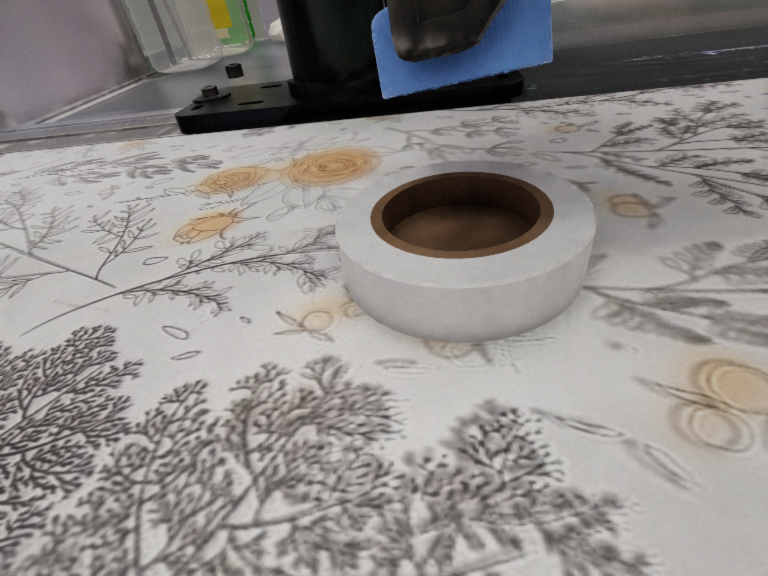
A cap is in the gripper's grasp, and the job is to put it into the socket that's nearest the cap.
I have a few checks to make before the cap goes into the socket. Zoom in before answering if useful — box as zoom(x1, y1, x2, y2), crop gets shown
zoom(310, 0, 660, 350)
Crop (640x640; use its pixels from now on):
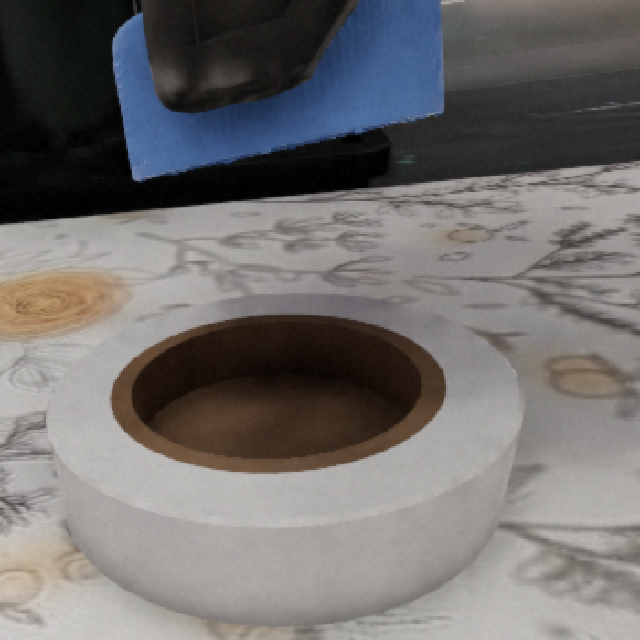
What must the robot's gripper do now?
Tilt the cap's rear end 7 deg to the right and 13 deg nearer to the camera, pivoting on its bottom. Shift the cap 1 mm to the left and 3 mm nearer to the camera. Then guide it straight in.
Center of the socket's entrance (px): (271, 380)
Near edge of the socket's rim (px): (270, 459)
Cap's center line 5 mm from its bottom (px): (275, 98)
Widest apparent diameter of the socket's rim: 291 px
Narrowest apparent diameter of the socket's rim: 136 px
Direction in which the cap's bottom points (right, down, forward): [0.20, 0.89, 0.40]
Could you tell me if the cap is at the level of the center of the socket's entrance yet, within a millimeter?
No
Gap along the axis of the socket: 26 mm
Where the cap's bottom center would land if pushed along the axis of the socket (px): (281, 370)
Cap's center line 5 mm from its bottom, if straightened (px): (281, 98)
